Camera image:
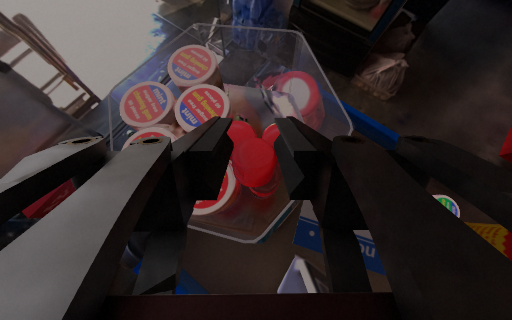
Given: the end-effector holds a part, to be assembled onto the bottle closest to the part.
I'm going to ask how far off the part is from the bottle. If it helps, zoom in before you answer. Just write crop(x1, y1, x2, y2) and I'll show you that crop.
crop(220, 130, 320, 230)
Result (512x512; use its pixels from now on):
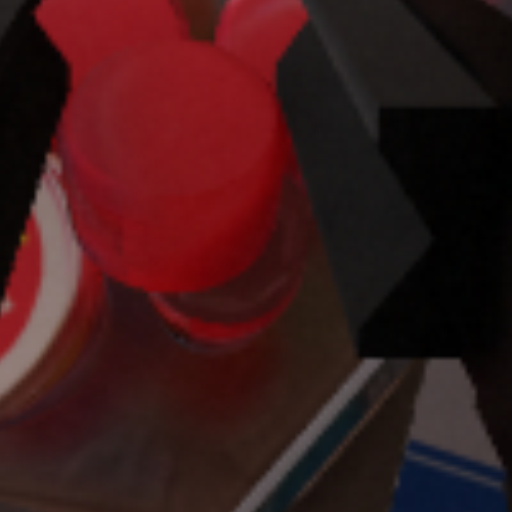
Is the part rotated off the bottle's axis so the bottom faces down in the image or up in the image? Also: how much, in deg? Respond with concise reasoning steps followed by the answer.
Bottom at (173, 202)
20 mm back along its center line: (173, 108)
If it were straight, that would be at (170, 166)
The difference has a component of 61.4 px up in the image
At about 8.04 px/mm, that's 61.4 / 8.04 = 7.6 mm
Its top leans asin(7.6 / 20) = 22° that way, so its bottom points down in the image
Final answer: down, 22°
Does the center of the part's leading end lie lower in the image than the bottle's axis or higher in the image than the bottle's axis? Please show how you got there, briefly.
Bottom at (173, 202), bottle at (228, 220)
Gap along the axis ≈ 5.7 mm
Pushed straight on, it lands at (173, 210)
Its miss has a component of 9.8 px up in the image
Scale that way ≈ 6.82 px/mm
Offset = 9.8 / 6.82 = 1.4 mm
Final answer: higher
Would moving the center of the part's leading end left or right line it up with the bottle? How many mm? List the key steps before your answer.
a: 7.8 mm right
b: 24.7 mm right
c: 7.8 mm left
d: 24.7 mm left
Bottom at (173, 202), bottle at (228, 220)
Gap along the axis ≈ 5.7 mm
Pushed straight on, it lands at (173, 210)
Its miss has a component of 54.4 px left
Scale that way ≈ 6.95 px/mm
Offset = 54.4 / 6.95 = 7.8 mm
Final answer: a
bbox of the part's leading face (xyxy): [68, 122, 277, 293]
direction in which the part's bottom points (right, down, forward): [-0.01, 0.61, 0.79]
